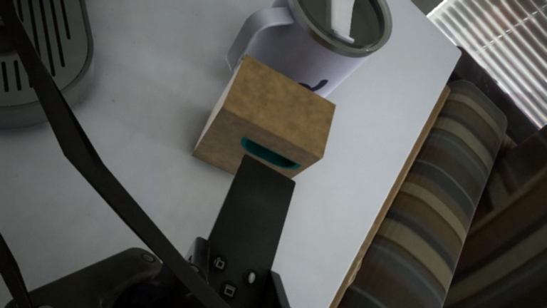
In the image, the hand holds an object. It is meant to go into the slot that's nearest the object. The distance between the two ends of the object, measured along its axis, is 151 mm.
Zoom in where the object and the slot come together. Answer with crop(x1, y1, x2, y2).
crop(110, 48, 370, 308)
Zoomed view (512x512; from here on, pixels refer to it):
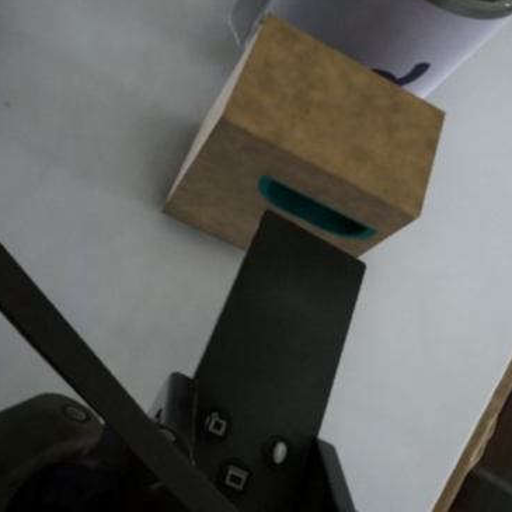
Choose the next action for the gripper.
Tilt the object's back end 9 degrees further from the camera, pivoting on its leading end. Move the object 2 mm to the left and 11 mm further from the camera. Then slide it straight in.
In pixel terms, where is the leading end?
(309,245)
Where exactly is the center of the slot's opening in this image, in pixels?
(312,212)
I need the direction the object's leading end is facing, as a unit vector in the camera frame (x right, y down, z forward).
[0.27, -0.73, 0.63]
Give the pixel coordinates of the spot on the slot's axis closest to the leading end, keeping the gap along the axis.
(297,256)
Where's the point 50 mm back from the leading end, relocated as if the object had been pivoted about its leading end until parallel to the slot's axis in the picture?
(260,391)
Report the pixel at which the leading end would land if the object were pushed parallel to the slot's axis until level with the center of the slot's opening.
(324,199)
